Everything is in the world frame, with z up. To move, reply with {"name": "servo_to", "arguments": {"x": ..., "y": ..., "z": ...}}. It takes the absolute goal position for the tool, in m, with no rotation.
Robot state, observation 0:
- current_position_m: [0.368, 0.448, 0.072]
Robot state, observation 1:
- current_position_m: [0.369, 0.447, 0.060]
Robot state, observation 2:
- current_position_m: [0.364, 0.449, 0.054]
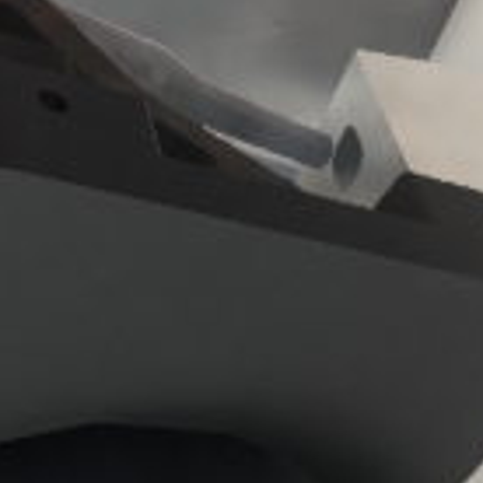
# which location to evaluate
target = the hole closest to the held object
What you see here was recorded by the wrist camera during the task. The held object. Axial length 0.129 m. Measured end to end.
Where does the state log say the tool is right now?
[0.364, 0.449, 0.054]
